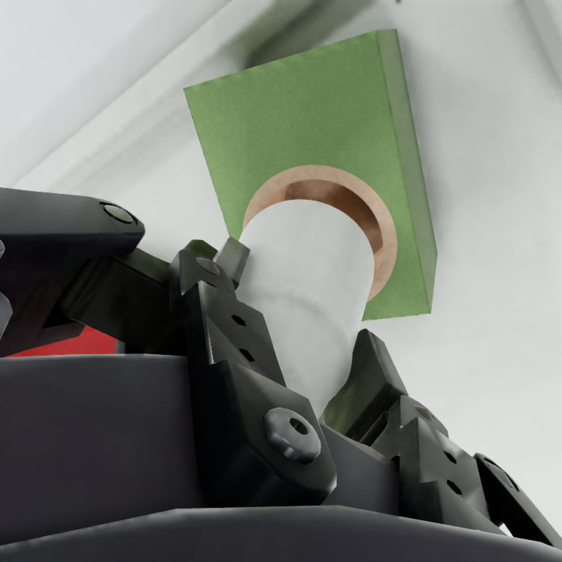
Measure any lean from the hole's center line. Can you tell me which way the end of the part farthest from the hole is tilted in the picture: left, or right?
Right
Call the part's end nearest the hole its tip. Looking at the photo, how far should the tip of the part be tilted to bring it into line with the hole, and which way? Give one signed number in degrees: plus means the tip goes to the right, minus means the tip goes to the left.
5.2°
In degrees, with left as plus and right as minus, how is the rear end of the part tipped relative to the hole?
-5.2°
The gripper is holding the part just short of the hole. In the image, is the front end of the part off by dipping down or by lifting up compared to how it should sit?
up
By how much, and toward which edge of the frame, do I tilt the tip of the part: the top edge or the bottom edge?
5.1° toward the bottom edge
